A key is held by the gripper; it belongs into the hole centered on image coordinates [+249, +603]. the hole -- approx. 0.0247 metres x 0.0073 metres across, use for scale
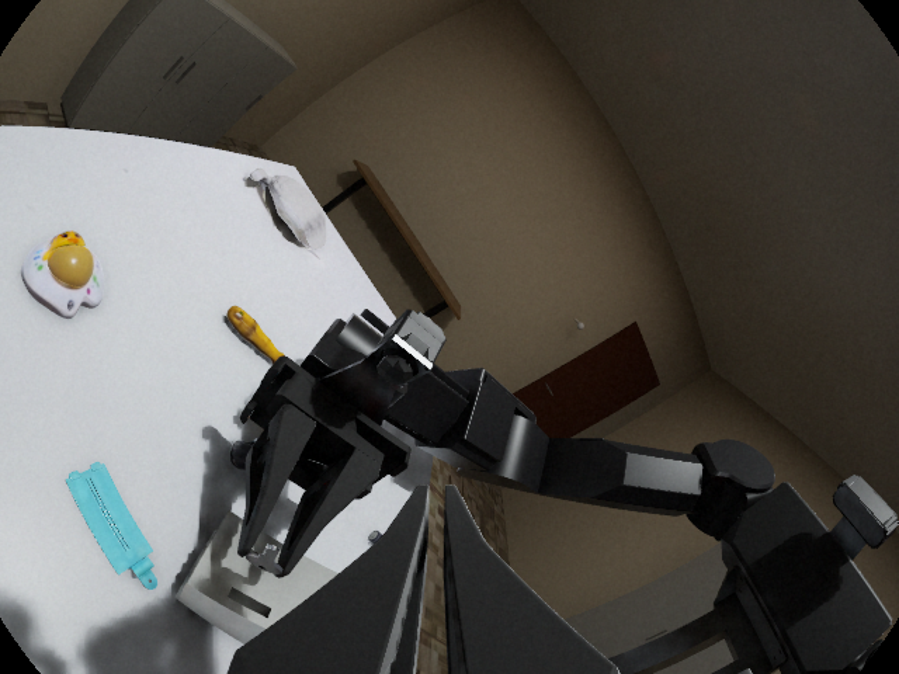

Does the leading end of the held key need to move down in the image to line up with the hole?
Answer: Yes
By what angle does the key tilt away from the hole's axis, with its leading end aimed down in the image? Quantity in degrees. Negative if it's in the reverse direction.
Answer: -14
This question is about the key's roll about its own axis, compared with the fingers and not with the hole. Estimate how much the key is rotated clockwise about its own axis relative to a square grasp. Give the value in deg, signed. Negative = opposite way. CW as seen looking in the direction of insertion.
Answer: -1
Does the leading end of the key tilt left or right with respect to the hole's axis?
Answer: Right
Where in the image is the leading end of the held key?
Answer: (261, 567)
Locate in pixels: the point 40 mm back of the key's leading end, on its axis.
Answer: (273, 549)
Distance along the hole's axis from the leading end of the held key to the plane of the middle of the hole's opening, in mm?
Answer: 29.1 mm
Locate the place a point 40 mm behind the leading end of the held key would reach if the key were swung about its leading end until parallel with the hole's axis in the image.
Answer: (289, 535)
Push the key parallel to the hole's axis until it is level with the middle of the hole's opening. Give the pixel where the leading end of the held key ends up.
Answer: (247, 584)
